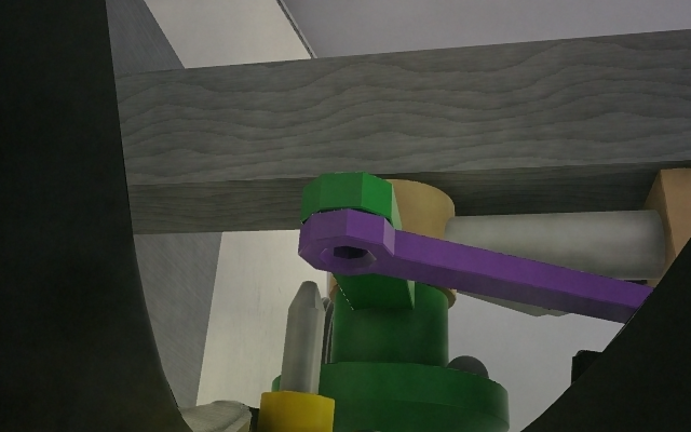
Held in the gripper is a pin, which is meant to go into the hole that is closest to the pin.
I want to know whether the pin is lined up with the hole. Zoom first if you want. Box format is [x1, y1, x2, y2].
[210, 150, 470, 410]
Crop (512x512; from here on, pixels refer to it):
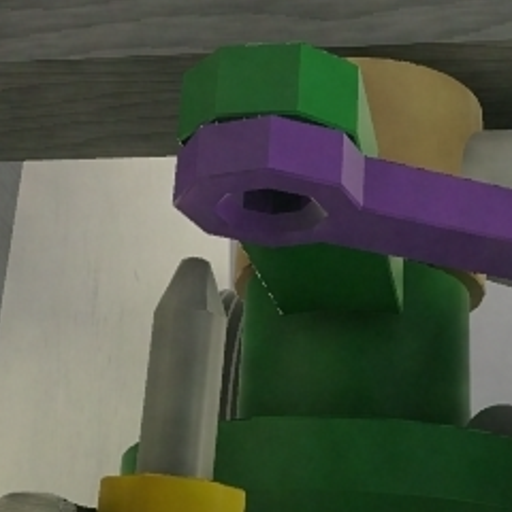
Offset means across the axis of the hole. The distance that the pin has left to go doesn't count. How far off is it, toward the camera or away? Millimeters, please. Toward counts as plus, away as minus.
-1.9 mm
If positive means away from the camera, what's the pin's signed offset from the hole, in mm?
+1.9 mm
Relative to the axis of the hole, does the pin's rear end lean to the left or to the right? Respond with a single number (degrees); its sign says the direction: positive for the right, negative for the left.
-1
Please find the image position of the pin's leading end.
(195, 260)
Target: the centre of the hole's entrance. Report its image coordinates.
(270, 211)
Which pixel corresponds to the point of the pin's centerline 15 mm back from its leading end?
(180, 411)
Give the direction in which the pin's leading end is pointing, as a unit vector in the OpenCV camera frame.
[0.08, -0.91, 0.42]
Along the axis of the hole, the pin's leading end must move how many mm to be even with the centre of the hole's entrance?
5.0 mm
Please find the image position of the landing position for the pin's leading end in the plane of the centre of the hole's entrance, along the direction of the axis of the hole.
(200, 213)
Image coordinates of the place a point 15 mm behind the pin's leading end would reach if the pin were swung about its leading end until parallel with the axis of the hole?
(182, 410)
